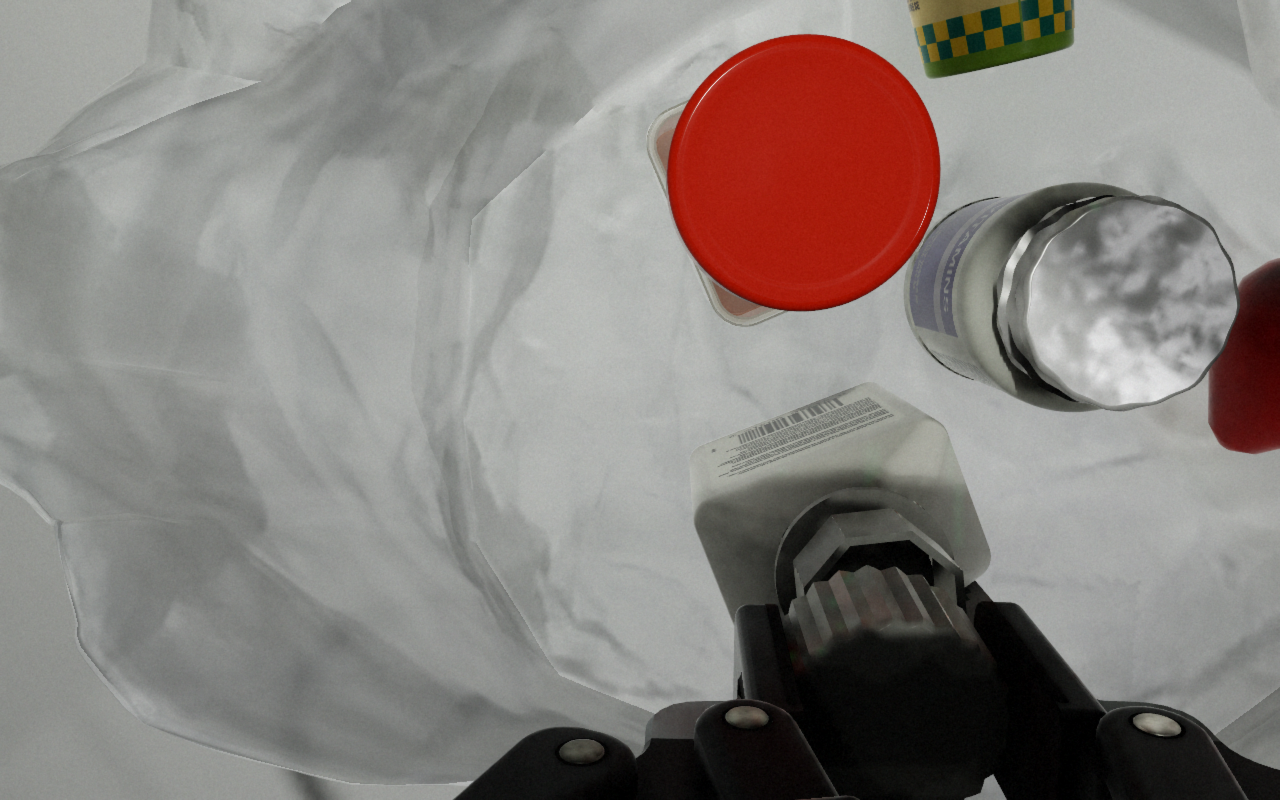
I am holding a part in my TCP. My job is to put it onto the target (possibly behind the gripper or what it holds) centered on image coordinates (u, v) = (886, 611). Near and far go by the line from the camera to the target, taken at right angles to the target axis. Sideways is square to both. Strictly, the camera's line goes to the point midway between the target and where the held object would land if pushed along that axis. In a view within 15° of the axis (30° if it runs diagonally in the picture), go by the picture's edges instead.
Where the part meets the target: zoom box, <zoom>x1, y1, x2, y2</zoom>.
<zoom>640, 380, 1060, 800</zoom>
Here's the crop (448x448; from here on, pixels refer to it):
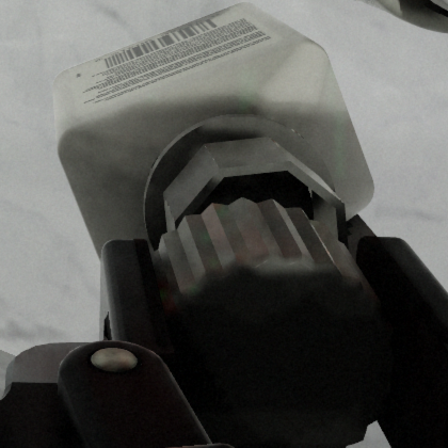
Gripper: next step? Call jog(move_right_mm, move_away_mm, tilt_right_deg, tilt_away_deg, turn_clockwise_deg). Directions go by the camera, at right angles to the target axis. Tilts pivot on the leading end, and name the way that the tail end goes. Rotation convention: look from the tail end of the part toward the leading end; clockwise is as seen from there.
jog(6.1, -3.6, 2, -4, 0)
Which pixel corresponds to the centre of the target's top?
[262, 247]
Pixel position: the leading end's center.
[246, 303]
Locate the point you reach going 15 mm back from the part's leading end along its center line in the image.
[268, 354]
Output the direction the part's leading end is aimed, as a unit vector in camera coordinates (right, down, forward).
[0.02, -0.21, 0.98]
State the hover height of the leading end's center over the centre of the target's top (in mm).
7.2 mm
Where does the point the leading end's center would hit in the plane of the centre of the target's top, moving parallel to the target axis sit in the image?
[237, 285]
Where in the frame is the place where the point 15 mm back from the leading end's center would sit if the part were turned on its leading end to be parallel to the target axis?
[267, 346]
